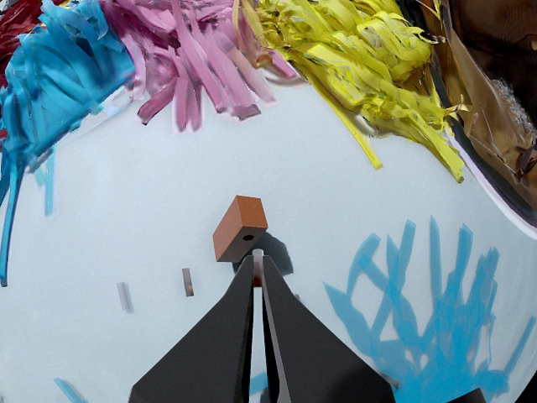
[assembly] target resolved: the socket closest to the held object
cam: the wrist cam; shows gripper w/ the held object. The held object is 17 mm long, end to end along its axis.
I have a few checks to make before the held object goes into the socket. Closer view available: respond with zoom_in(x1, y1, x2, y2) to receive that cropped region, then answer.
zoom_in(230, 200, 330, 300)
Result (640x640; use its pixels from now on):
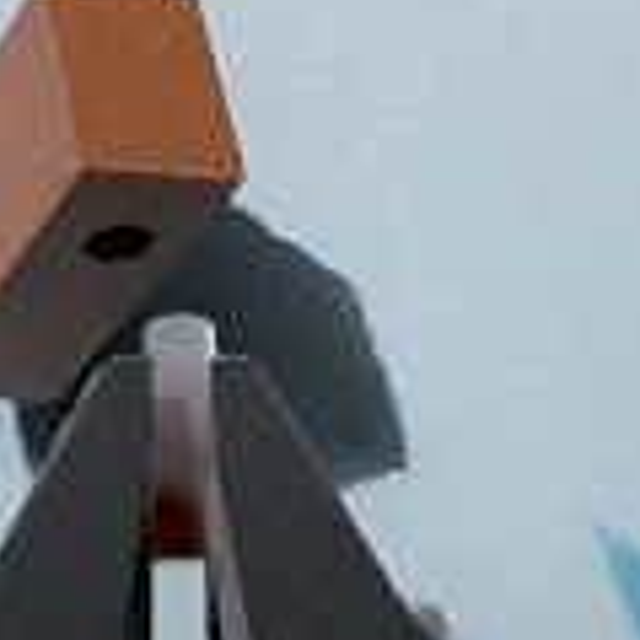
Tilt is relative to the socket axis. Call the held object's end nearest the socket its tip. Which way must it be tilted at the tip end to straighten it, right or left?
left
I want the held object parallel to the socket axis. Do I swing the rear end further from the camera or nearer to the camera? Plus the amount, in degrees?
further, 1 degree
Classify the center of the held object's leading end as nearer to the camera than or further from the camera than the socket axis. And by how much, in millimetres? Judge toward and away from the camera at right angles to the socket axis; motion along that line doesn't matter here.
further, 5.2 mm
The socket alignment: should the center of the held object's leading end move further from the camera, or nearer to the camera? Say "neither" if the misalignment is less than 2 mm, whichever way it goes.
nearer
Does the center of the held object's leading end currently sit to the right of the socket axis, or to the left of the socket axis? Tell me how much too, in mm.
right, 2.8 mm
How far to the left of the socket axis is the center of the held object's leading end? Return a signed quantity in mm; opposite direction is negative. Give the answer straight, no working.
-2.8
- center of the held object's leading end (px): (179, 328)
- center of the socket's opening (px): (118, 243)
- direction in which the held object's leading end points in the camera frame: [-0.02, -0.81, 0.59]
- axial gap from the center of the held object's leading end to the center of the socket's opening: 4.9 mm
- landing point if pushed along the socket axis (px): (165, 268)
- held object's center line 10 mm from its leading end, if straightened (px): (211, 458)
